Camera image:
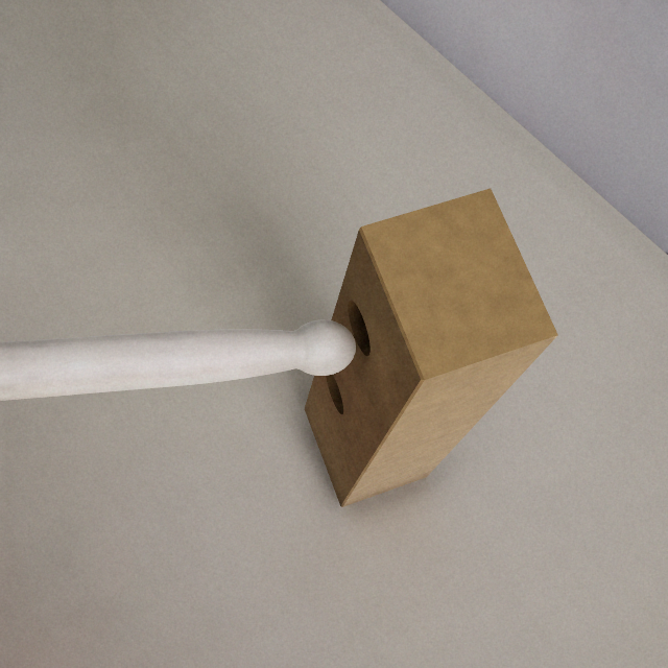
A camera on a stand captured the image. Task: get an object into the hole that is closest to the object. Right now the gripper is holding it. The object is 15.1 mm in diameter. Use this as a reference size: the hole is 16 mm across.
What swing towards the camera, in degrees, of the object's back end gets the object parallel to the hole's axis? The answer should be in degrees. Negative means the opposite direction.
-8
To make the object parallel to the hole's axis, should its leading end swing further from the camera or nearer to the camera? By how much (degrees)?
8 degrees nearer
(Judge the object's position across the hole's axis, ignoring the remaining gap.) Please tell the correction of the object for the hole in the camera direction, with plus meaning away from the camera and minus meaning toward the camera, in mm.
-3.4 mm
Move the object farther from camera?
No
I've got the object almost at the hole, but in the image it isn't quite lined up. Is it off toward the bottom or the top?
bottom
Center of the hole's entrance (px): x=358, y=328
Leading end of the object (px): x=354, y=345
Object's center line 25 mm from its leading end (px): x=266, y=351
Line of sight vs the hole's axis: 76 degrees
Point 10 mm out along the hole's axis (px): x=324, y=339
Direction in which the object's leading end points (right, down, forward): [0.94, -0.06, 0.34]
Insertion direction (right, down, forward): [0.93, -0.30, 0.22]
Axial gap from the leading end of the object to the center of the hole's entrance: 1.8 mm
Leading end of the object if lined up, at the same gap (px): x=352, y=330
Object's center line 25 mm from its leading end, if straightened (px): x=268, y=373
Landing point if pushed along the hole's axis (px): x=360, y=343
